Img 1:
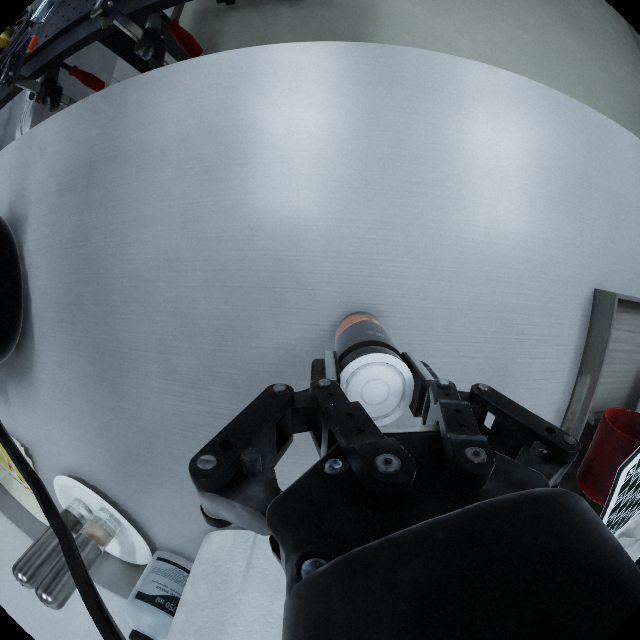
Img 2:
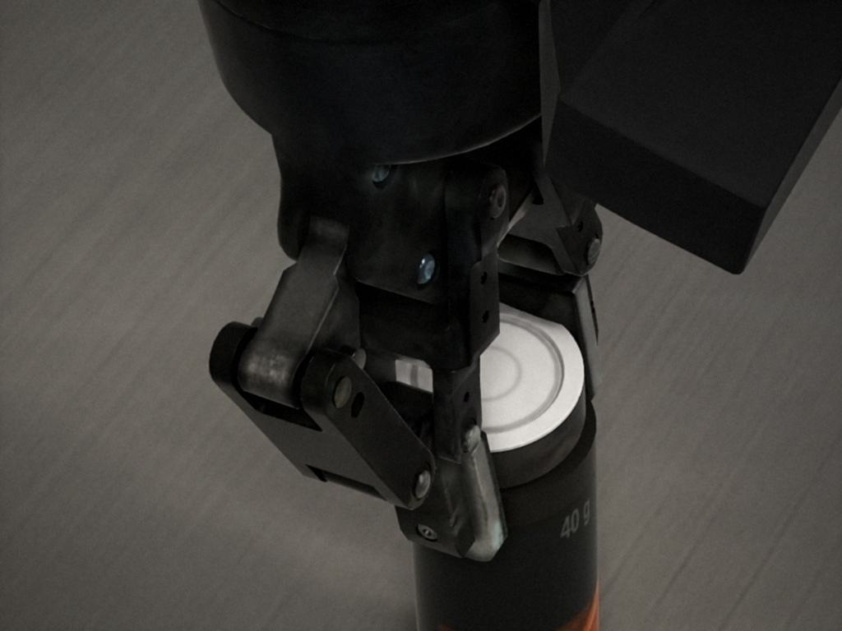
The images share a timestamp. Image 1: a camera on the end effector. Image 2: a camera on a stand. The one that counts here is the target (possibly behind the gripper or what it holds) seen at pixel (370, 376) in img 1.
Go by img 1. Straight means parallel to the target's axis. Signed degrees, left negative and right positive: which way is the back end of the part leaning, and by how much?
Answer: +4°

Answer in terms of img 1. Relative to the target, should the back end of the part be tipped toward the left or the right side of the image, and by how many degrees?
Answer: Toward the left side, 4 degrees

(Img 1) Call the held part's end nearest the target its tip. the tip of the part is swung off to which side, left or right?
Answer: left

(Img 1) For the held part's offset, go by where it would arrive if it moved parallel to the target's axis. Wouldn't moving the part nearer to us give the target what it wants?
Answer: Yes

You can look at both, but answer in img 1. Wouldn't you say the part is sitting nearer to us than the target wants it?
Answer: No
